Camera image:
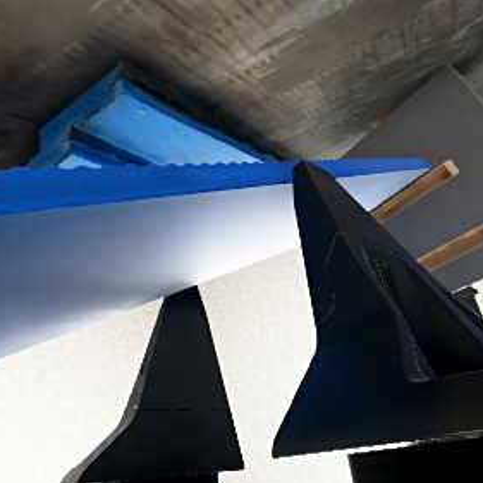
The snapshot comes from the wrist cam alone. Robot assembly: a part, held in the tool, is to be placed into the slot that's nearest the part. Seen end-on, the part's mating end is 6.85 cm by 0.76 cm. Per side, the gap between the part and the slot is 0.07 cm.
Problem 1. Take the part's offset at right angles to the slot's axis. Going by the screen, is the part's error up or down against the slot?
The error is up on the screen.
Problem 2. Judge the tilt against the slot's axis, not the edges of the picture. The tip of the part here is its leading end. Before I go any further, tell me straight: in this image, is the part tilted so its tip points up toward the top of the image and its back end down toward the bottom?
Yes
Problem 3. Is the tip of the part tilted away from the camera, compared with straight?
Yes
